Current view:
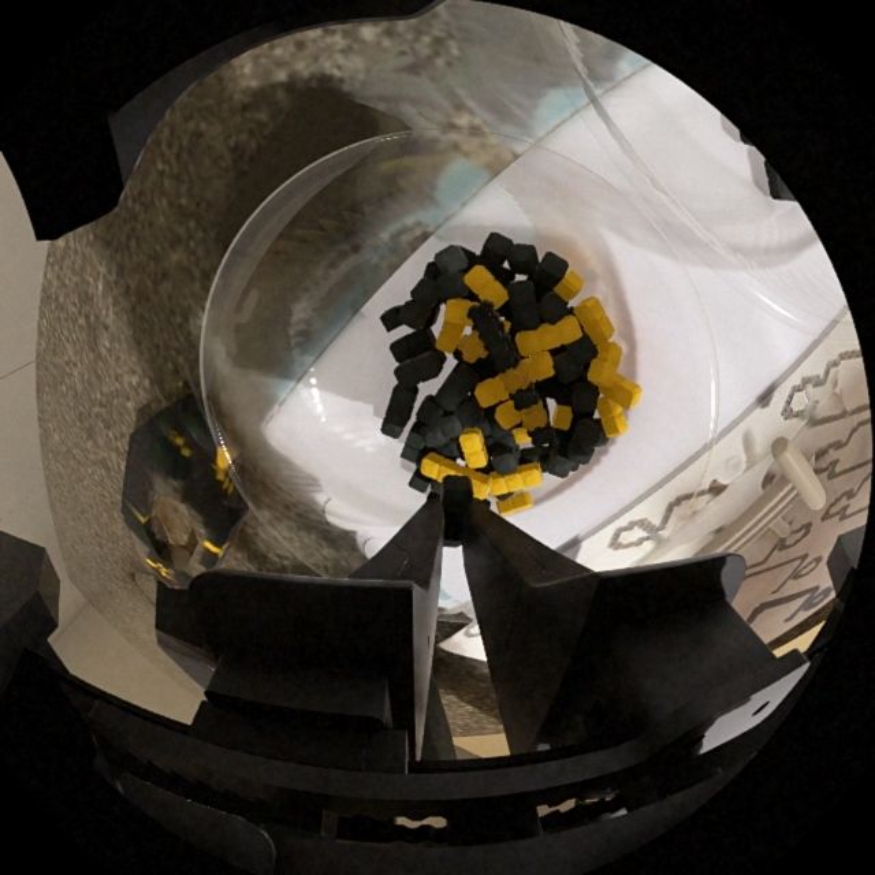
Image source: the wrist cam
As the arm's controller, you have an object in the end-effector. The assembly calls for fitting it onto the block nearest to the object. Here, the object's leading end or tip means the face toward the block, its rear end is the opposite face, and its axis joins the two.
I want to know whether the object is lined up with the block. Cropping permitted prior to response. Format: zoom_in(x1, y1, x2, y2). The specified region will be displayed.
zoom_in(350, 380, 530, 560)
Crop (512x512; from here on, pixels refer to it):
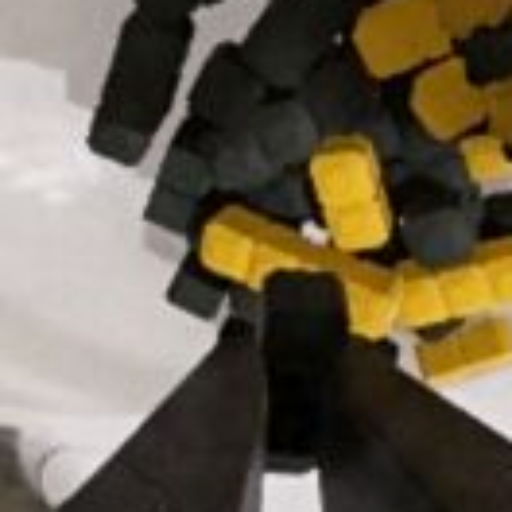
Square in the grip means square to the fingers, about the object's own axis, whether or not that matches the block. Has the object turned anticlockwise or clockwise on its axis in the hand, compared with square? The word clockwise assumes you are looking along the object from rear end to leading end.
Clockwise
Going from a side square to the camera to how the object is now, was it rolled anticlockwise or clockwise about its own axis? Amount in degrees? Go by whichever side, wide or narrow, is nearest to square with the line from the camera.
Clockwise, 13.0°
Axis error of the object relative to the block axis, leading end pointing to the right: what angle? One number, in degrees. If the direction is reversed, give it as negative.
-14.8
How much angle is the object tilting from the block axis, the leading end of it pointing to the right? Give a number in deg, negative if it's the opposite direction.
-14.8
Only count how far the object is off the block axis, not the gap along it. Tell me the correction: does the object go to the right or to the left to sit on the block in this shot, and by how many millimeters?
To the right, 1.7 millimeters
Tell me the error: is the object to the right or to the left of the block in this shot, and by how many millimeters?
To the left, 1.7 millimeters
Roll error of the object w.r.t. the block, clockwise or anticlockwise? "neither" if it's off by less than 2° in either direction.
Clockwise
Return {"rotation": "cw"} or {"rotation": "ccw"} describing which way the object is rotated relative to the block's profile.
{"rotation": "cw"}
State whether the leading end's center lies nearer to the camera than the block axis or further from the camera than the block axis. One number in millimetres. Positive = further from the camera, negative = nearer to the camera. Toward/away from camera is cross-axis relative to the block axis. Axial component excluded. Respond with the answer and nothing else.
1.0
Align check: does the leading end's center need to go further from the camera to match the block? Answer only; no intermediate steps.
No
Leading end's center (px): [288, 356]
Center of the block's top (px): [347, 205]
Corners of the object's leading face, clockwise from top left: [263, 266], [347, 272], [310, 435], [236, 430]
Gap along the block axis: 31.2 mm
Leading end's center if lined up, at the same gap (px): [306, 354]
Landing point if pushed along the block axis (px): [333, 208]
